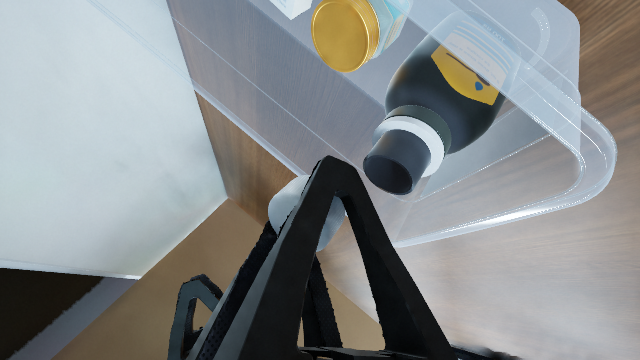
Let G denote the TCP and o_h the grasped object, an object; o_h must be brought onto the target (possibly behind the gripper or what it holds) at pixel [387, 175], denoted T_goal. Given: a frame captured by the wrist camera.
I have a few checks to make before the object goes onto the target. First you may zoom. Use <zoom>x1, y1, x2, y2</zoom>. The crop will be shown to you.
<zoom>250, 60, 480, 290</zoom>
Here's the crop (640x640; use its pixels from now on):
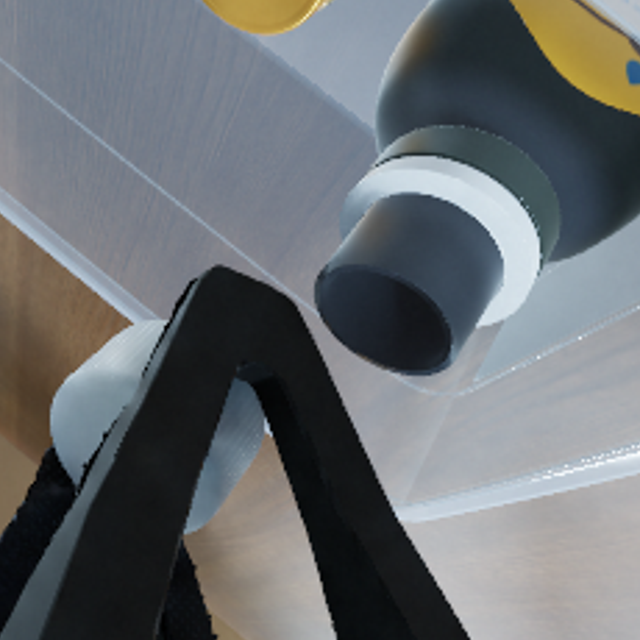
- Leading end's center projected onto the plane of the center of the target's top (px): (242, 326)

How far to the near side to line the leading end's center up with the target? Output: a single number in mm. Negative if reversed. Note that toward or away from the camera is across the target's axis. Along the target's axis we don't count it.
25.4

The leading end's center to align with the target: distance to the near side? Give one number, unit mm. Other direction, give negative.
25.4
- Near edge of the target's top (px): (420, 281)
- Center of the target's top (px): (382, 320)
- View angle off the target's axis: 53°
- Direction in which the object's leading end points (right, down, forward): [0.46, -0.46, 0.76]
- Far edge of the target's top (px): (351, 352)
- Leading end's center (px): (180, 401)

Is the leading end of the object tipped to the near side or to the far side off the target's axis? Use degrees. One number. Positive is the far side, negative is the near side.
23

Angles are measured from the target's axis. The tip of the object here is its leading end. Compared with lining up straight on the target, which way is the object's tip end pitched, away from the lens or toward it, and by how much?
Away from the lens, 23°
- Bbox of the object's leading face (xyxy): [103, 319, 265, 475]

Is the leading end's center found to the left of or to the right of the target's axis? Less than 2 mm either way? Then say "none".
Left

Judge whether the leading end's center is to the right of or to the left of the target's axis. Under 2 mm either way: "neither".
Left
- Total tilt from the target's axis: 23°
